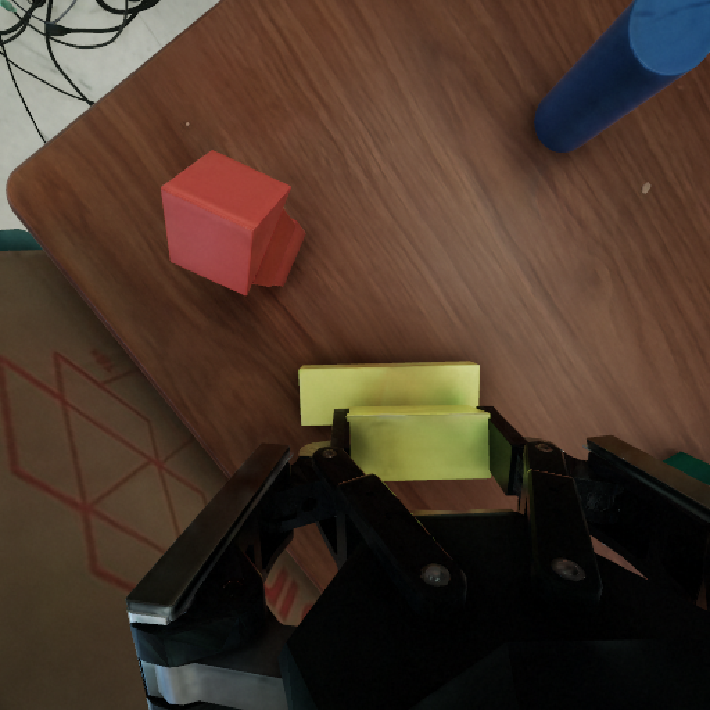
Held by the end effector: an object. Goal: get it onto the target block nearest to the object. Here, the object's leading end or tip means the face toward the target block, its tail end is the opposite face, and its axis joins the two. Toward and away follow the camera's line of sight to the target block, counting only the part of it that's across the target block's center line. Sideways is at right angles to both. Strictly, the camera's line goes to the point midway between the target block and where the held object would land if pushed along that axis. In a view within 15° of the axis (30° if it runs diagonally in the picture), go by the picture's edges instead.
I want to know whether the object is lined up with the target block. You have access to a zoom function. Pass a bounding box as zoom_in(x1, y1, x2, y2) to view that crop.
zoom_in(210, 210, 610, 610)
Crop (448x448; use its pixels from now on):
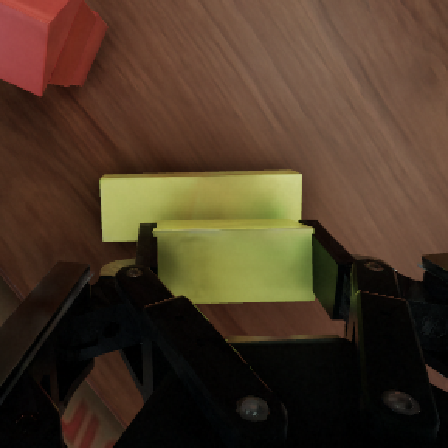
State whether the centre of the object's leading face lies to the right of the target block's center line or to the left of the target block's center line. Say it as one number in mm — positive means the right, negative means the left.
1.1
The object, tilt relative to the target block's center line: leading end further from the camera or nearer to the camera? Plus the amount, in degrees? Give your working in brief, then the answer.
If it were straight, the object would be seen about 22° from end-on
It's seen about 16° from end-on
Its tail end leans 22 - 16 = 6° nearer to the camera, so its leading end points further from the camera
Answer: 6 deg further
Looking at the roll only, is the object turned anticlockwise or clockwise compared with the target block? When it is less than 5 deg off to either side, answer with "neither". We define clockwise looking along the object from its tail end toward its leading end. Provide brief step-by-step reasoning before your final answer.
Across its leading end, its midline runs from (154, 251) to (289, 248)
Matched to the target block, that would run from (154, 252) to (289, 248)
So it's rolled about 1° clockwise
Answer: neither
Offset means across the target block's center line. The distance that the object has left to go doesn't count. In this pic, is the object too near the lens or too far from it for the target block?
Too far
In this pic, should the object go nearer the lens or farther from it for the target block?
Nearer
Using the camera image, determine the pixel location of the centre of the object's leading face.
(221, 250)
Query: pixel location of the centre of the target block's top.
(201, 208)
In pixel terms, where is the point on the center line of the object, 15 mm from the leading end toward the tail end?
(227, 258)
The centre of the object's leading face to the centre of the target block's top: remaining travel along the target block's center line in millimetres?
Hard to tell from this far: probably 0 to 20 mm. A closer look would settle it.
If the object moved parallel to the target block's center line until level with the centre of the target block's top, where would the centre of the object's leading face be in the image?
(220, 247)
